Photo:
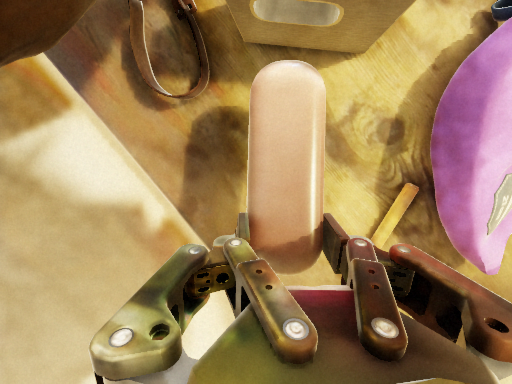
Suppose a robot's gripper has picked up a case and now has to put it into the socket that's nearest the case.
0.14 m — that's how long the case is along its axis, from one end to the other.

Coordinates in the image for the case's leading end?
(288, 65)
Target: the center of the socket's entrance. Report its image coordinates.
(295, 12)
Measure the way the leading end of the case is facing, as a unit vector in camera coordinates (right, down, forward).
[0.03, -1.00, 0.03]
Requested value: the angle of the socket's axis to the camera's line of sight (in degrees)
68.3°
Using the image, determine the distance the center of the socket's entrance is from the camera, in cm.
20.3 cm
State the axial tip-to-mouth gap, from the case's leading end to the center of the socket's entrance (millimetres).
31 mm
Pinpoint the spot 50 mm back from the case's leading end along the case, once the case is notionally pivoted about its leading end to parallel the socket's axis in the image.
(277, 140)
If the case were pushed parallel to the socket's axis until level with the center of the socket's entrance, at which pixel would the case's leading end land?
(295, 14)
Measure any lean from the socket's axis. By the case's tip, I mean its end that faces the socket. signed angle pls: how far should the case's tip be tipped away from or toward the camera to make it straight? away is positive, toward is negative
-14.8°
